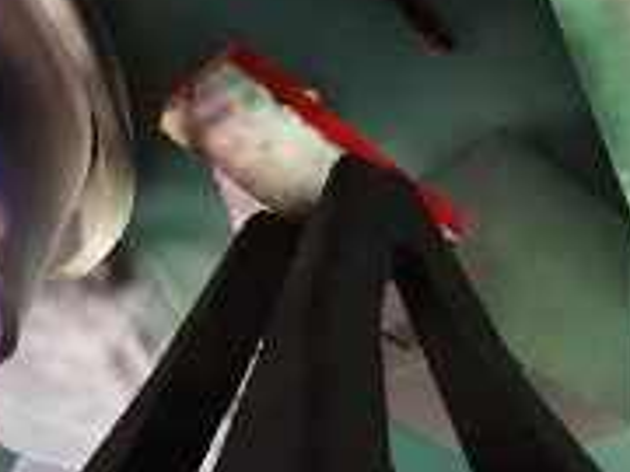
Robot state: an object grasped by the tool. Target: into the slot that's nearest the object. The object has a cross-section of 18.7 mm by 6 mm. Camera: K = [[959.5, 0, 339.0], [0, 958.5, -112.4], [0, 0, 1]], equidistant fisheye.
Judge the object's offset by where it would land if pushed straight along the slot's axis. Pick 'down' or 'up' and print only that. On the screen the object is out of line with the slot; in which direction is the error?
up
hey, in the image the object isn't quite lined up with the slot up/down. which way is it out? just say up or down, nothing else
up
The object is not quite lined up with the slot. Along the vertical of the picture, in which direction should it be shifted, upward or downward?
Downward
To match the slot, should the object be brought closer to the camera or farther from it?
Farther
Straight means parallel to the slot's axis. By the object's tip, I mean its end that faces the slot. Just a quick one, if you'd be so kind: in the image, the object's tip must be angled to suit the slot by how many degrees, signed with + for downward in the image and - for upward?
-2°
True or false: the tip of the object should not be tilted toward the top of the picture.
False
